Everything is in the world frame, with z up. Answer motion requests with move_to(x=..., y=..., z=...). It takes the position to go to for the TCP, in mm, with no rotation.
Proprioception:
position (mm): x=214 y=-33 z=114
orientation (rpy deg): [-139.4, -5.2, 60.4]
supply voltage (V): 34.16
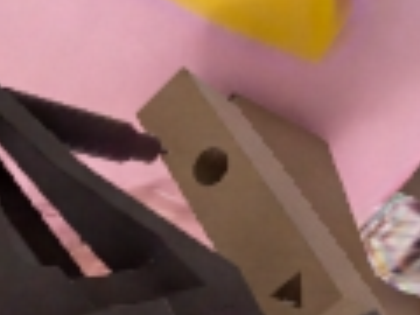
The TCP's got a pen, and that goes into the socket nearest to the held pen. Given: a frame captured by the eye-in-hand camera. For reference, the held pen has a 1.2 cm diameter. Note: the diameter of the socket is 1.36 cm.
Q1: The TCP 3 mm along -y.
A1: move_to(x=214, y=-36, z=114)
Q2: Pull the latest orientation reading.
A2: [-139.4, -5.2, 60.4]
